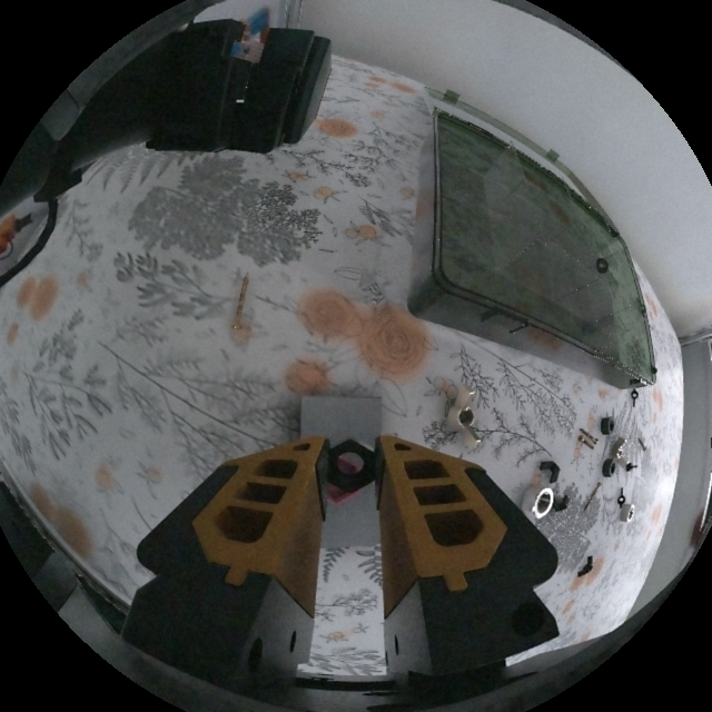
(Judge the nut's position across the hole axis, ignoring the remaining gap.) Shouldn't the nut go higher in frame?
No

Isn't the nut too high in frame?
Yes

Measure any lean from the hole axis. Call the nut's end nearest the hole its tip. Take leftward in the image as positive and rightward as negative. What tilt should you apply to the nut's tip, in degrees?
12°
